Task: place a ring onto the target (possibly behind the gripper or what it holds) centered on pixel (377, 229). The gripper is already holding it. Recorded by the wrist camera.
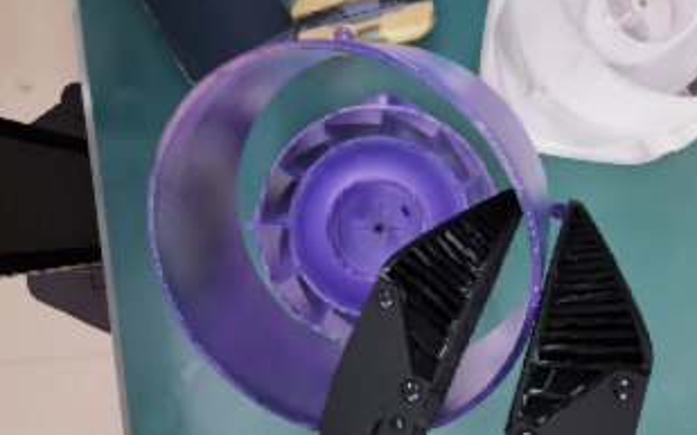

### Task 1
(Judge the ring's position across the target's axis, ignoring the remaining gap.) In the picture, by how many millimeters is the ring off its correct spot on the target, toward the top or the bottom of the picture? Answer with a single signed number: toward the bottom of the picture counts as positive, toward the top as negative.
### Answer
-3.0 mm

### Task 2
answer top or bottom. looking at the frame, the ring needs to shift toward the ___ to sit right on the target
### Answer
bottom

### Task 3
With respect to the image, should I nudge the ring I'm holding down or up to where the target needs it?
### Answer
down

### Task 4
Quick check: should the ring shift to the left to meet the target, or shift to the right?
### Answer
It should shift to the left.

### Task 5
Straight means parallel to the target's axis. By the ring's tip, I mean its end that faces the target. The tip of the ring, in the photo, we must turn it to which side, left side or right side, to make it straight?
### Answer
left

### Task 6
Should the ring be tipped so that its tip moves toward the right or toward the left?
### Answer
Its tip should move toward the left.

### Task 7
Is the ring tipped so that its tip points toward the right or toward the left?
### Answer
Its tip points toward the right.

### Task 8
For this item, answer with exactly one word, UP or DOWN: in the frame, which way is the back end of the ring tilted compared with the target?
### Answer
DOWN
